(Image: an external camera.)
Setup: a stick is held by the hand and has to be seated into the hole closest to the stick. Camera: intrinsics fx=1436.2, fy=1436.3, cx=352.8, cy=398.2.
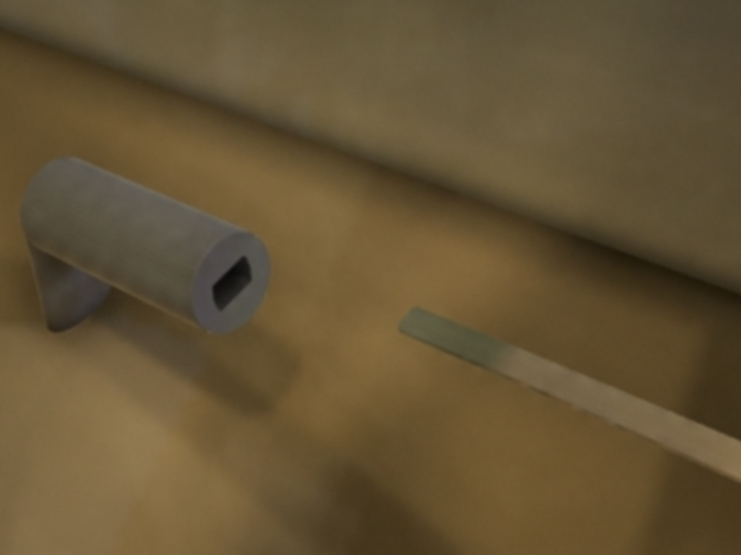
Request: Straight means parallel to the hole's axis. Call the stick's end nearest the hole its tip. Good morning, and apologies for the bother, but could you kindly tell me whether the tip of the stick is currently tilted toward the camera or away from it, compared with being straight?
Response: Away
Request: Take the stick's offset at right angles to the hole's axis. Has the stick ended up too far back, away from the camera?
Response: Yes
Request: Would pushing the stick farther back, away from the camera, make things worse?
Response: Yes
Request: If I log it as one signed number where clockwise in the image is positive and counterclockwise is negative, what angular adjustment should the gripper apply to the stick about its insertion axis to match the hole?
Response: 7°
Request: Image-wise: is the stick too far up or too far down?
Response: Too far up
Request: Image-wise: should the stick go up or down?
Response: Down
